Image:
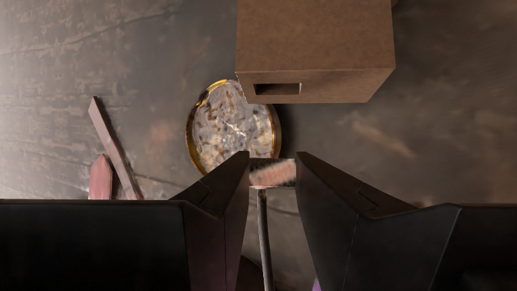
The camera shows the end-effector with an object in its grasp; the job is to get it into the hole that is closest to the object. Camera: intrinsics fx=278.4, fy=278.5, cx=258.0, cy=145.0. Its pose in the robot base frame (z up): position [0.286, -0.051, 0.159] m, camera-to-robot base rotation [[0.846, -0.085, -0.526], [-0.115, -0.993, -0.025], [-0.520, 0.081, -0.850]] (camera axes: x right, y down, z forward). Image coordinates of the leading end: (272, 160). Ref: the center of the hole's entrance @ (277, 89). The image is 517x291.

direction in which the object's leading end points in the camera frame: [0.04, -0.97, 0.26]

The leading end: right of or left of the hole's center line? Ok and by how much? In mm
1.8 mm left

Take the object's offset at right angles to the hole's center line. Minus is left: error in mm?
-1.8 mm
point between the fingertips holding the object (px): (268, 164)
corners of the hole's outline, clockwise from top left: (253, 83), (301, 83), (299, 94), (256, 95)

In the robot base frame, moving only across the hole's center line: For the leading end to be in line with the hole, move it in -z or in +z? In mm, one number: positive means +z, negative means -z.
-2.7

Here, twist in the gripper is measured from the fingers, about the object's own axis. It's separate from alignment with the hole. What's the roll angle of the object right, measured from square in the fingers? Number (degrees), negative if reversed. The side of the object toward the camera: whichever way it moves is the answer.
-7.2

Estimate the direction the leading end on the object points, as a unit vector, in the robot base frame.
[-0.02, 0.95, -0.32]
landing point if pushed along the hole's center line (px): (273, 87)

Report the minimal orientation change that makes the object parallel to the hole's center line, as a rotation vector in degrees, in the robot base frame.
[4, 0, -1]
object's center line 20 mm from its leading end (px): (270, 214)
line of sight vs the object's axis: 78.2 degrees
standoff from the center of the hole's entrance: 30.0 mm

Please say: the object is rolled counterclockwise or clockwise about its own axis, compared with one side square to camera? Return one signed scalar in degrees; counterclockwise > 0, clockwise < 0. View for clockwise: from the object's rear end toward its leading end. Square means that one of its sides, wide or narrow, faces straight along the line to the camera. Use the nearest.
+2.9
